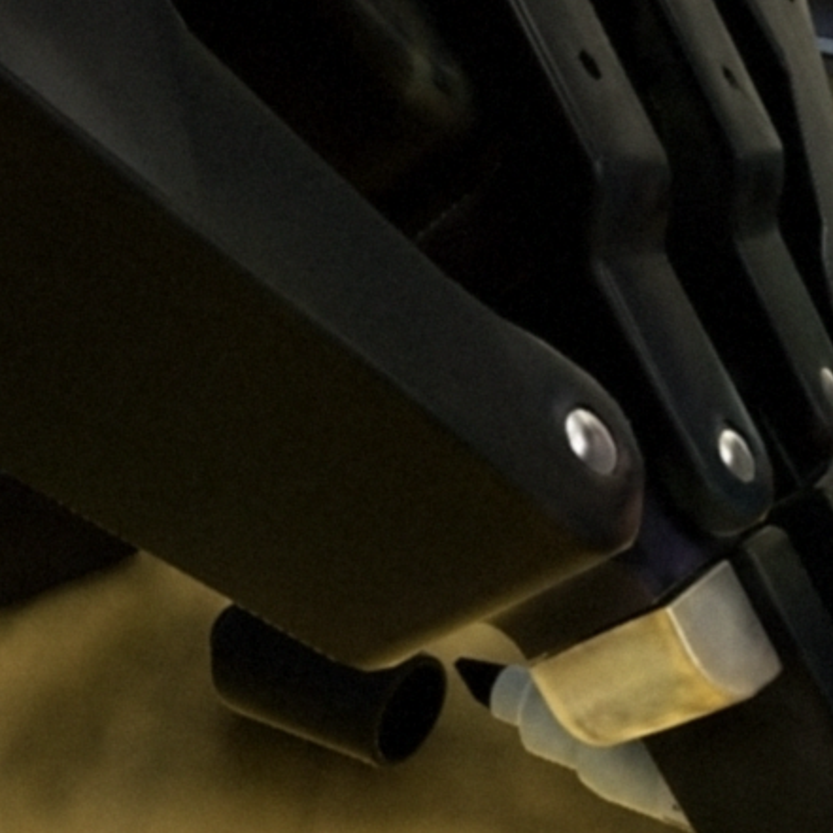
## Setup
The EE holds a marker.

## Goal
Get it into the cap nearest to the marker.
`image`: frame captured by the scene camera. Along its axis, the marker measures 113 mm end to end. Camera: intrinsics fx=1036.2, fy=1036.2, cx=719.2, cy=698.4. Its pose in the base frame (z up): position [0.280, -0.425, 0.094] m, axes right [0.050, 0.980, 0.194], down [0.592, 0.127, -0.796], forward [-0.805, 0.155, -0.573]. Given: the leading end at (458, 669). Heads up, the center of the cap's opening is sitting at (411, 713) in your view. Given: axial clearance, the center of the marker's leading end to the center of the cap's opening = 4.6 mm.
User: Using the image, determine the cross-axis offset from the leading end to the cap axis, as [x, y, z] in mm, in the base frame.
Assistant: [2.6, -1.3, -7.3]

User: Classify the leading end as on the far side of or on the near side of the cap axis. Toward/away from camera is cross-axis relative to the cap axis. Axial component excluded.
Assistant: Near side

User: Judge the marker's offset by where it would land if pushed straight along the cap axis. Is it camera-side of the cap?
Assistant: Yes.

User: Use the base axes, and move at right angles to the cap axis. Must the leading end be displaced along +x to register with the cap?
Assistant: Yes

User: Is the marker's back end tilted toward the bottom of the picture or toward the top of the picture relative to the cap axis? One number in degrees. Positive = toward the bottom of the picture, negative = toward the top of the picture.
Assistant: -4.8

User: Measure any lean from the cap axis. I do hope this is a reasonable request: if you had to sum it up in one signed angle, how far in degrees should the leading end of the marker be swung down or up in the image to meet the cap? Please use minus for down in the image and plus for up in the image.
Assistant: +4.8°

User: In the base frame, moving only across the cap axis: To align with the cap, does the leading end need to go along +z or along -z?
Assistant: -z

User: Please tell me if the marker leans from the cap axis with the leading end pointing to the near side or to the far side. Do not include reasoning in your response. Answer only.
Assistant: Far side

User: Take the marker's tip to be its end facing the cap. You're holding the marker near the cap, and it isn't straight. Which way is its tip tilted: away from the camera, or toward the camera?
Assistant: away

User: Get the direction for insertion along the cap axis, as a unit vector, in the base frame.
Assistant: [-0.46, -0.89, 0.00]

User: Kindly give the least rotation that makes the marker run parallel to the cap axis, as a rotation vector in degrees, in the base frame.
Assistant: [-5, 3, 0]

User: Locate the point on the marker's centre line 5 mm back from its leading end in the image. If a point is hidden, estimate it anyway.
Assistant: (492, 681)

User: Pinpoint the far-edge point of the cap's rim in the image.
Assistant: (433, 722)

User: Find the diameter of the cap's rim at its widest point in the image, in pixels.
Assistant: 103

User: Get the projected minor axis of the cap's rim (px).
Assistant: 50

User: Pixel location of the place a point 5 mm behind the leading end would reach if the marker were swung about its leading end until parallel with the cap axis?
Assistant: (492, 685)

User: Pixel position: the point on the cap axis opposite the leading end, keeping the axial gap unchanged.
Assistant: (441, 727)

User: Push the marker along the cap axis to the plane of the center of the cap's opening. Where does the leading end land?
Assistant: (427, 655)
